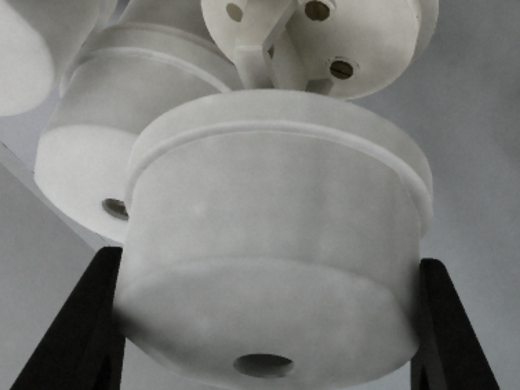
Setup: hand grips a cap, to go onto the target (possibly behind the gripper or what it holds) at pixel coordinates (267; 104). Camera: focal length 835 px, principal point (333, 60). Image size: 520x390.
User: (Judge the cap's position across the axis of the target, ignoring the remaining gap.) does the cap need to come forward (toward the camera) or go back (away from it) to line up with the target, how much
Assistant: forward, 0.8 mm
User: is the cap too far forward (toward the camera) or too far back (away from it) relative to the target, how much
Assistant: too far back, 0.8 mm
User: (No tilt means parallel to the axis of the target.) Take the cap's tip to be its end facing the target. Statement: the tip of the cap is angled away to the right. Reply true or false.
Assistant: false
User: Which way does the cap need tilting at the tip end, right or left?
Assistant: Right
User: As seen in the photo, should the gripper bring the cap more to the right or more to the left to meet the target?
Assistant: It should bring it more to the left.
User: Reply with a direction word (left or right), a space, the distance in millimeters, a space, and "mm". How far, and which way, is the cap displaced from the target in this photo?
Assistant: right 6.7 mm
